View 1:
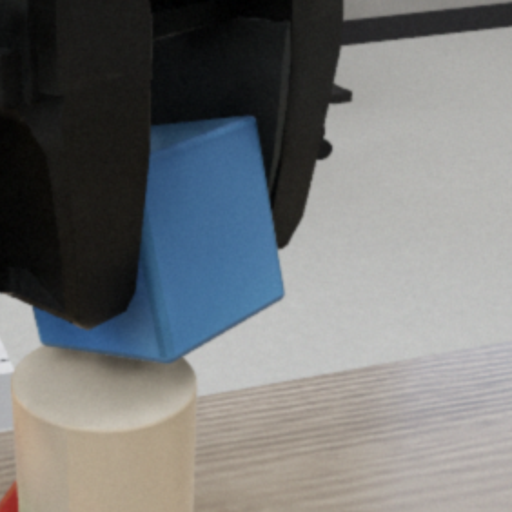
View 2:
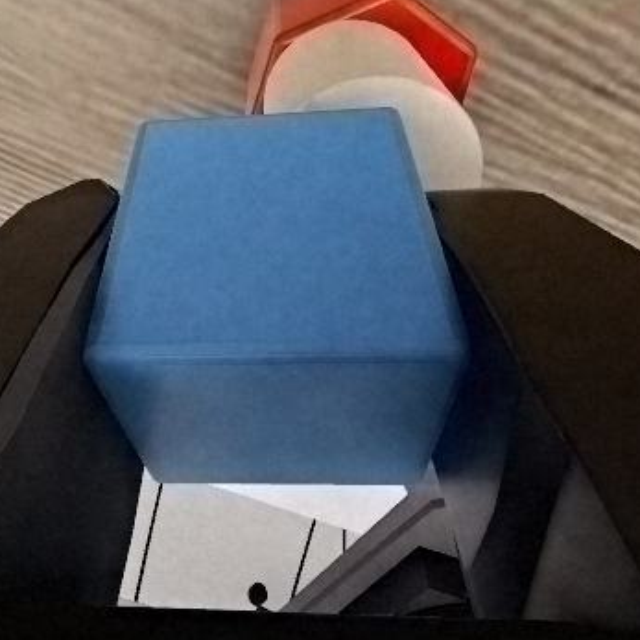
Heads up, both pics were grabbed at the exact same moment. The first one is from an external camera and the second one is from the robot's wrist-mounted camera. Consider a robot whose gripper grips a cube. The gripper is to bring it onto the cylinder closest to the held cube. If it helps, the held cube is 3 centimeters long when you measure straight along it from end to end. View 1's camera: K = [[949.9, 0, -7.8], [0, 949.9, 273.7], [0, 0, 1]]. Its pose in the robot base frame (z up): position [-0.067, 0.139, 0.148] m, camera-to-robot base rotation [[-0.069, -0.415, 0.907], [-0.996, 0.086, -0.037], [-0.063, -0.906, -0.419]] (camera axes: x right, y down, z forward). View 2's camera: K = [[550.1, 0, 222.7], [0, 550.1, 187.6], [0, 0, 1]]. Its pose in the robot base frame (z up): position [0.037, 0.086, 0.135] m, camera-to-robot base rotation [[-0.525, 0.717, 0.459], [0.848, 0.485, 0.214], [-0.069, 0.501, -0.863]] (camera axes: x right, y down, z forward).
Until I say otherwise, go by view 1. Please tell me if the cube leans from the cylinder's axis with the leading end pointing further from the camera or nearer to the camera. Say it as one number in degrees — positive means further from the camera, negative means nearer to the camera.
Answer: -10

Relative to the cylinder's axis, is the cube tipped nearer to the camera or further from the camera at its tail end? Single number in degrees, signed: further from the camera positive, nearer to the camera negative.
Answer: 10

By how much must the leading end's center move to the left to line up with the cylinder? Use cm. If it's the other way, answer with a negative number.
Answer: 0.9

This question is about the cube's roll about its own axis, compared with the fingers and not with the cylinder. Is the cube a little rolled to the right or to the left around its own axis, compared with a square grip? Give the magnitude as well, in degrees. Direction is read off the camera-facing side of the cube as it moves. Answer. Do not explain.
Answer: left, 1°

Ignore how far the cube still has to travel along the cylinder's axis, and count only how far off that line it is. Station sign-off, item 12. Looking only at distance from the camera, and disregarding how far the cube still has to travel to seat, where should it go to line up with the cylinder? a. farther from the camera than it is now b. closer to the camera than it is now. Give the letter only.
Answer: b

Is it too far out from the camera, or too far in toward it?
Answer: Too far out from the camera, 10 mm.

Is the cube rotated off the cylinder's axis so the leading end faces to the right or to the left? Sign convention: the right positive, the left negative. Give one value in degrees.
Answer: 11

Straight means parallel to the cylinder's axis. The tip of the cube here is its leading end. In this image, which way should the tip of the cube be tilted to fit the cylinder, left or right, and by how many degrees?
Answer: Left, 11 degrees

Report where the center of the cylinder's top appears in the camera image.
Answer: x=102, y=375

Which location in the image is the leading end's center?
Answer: x=161, y=323

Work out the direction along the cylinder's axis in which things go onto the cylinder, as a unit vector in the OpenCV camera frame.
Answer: [0.06, 0.91, 0.42]

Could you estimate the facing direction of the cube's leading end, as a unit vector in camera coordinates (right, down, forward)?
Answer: [0.23, 0.95, 0.23]

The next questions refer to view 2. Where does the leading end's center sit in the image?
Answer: x=271, y=198

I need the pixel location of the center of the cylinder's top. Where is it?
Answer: x=371, y=181

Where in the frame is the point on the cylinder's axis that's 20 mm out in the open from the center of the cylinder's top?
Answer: x=403, y=277

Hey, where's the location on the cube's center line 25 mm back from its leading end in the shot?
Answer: x=276, y=384

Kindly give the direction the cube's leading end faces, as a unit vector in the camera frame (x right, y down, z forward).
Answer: [0.04, -0.70, 0.71]

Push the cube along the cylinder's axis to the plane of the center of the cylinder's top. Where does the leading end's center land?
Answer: x=271, y=182

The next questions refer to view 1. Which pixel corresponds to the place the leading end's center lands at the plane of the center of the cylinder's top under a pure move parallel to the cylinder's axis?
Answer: x=161, y=346

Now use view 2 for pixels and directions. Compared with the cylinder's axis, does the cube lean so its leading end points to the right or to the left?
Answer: right
